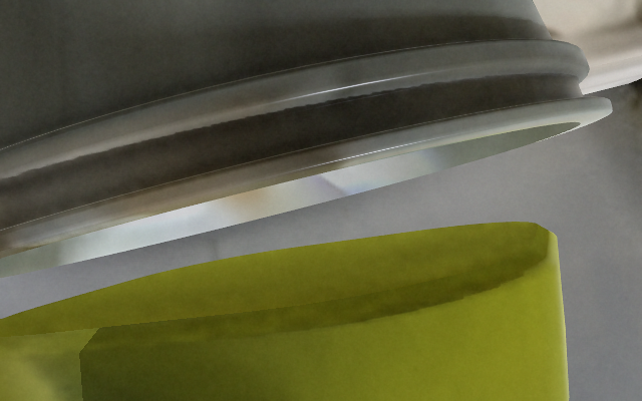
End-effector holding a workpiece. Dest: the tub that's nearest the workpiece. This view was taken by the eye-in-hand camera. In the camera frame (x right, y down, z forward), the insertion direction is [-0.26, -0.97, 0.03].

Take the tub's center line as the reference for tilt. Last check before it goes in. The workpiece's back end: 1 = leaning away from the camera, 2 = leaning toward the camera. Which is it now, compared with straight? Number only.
1
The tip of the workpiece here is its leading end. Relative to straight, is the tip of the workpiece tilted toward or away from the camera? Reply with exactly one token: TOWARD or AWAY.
TOWARD
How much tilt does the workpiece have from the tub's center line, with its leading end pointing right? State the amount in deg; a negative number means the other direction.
5
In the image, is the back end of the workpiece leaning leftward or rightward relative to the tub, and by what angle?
Leftward, 5°
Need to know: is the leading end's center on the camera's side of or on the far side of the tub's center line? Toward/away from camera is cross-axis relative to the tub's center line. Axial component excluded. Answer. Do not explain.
Camera's side
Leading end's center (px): (278, 266)
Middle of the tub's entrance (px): (267, 205)
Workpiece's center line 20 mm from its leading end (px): (298, 386)
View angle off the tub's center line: 87°
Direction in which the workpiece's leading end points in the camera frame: [-0.17, -0.99, 0.00]
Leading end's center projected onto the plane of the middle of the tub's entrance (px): (261, 200)
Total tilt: 6°
